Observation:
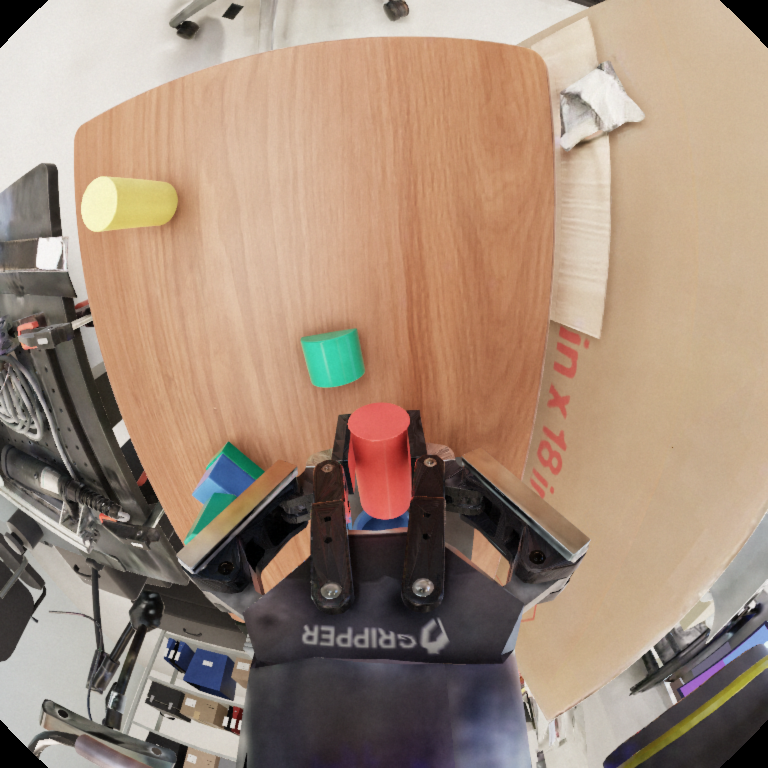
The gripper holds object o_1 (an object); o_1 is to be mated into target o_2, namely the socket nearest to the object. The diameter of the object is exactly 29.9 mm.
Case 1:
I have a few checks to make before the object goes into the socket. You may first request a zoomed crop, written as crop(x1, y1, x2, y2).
crop(280, 400, 470, 590)
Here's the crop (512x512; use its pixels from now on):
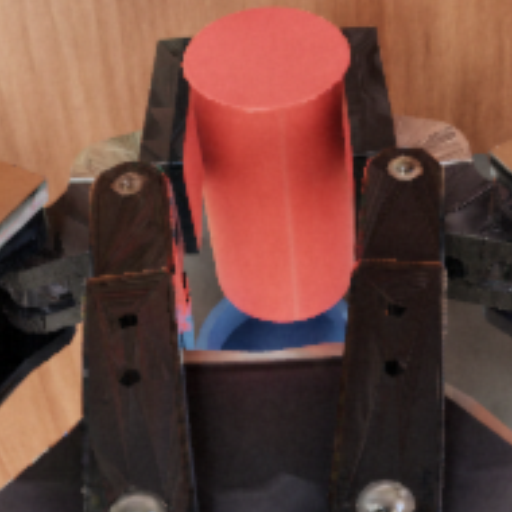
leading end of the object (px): (285, 268)
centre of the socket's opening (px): (278, 346)
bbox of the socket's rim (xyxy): [206, 284, 351, 412]
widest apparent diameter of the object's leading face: 136 px
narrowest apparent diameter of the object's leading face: 104 px
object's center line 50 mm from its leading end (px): (270, 99)
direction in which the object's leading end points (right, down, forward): [0.06, 0.84, 0.54]
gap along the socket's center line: 2.5 mm
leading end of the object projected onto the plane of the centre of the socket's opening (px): (287, 274)
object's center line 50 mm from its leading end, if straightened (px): (247, 124)

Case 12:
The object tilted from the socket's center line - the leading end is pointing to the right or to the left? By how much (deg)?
left, 6°

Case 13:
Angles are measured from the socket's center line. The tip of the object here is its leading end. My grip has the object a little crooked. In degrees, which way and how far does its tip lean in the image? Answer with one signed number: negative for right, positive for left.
6°

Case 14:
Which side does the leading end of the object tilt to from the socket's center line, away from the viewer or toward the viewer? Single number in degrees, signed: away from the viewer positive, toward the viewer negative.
-6

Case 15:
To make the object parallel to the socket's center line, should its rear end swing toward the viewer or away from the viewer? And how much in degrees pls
toward, 6°

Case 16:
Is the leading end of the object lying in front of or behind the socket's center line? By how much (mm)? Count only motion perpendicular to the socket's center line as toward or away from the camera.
behind, 16.9 mm

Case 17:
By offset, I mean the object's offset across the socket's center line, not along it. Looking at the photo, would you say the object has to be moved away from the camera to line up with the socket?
No
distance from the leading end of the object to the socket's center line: 18.1 mm
